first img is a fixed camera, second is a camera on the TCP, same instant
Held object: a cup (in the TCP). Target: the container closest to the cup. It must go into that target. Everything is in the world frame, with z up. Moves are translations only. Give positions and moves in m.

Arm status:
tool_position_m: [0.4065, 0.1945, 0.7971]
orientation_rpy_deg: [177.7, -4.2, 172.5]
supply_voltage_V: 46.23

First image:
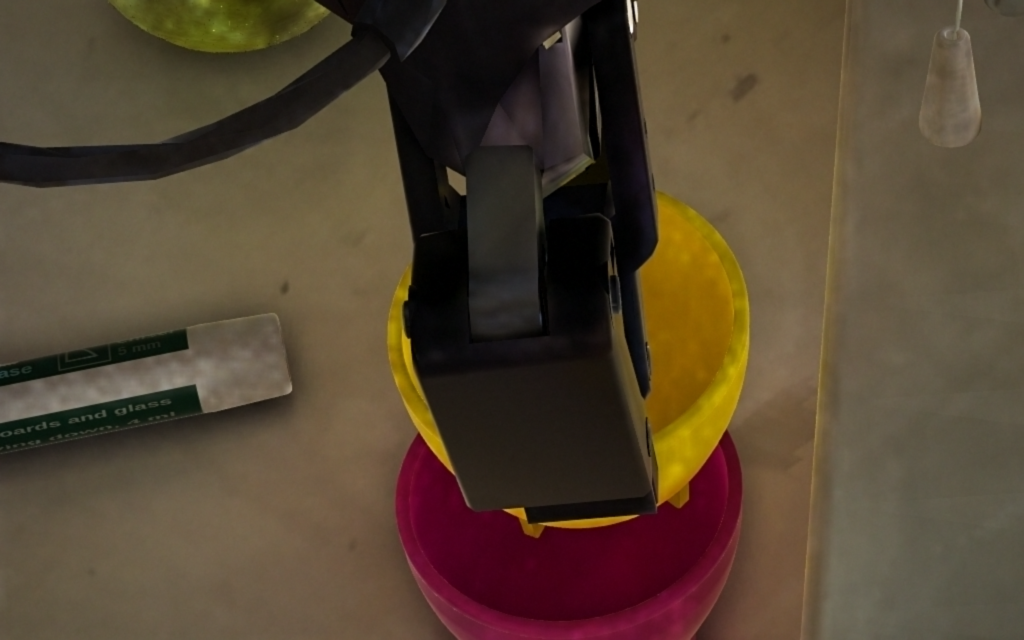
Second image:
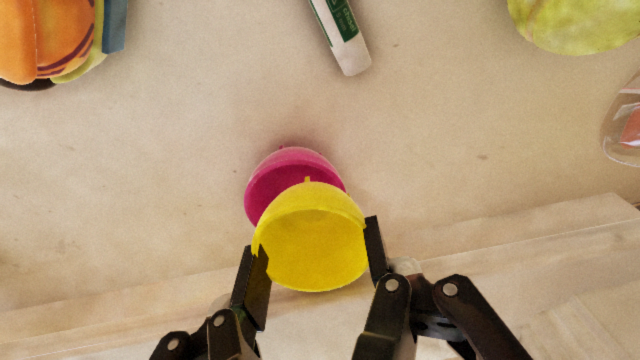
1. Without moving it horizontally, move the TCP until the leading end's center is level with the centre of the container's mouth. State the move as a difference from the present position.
[0.0000, 0.0000, -0.0024]
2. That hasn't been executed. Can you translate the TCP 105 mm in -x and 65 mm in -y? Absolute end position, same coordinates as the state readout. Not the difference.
[0.3015, 0.1295, 0.7971]
